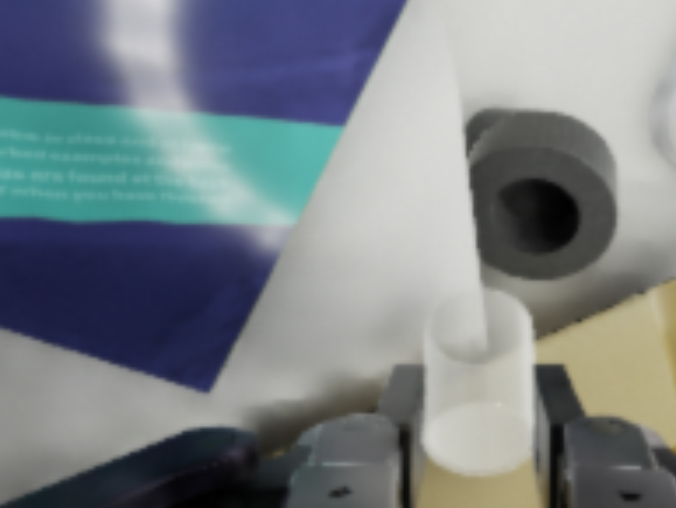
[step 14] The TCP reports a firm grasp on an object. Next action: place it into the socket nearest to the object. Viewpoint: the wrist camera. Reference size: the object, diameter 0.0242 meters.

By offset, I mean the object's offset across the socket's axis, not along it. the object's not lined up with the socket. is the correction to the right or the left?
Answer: to the right
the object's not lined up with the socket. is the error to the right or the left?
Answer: to the left
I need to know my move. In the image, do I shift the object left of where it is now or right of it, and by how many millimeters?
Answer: Right of it, 8 mm
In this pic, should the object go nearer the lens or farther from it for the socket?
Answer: Farther
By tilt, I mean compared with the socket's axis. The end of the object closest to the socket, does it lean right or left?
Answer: It leans left.
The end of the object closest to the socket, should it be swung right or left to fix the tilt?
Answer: It should be swung right.
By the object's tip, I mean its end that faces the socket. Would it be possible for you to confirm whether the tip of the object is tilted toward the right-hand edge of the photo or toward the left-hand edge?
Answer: It is tilted toward the left-hand edge.
